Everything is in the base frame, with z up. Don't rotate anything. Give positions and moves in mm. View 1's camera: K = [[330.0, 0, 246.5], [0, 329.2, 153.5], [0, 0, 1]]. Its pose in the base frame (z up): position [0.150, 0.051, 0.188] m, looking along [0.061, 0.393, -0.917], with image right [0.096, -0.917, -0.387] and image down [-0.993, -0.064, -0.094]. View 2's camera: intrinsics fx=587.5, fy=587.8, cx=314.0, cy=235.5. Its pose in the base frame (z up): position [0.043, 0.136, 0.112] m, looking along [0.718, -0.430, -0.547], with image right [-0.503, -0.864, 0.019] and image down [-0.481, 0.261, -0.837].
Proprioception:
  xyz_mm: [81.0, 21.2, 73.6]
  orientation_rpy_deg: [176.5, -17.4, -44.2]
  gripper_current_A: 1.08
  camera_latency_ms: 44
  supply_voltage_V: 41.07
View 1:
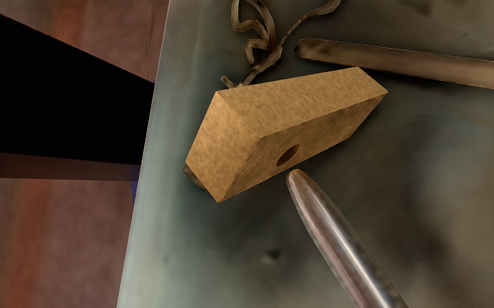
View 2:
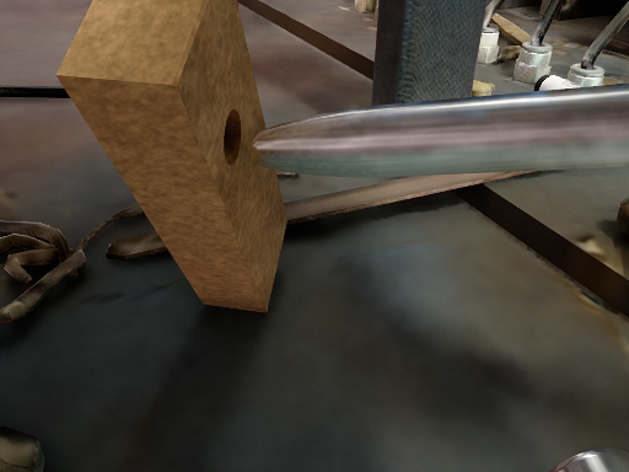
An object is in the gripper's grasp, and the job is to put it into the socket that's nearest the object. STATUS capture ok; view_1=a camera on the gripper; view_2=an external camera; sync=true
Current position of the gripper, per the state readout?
[81.0, 21.2, 73.6]
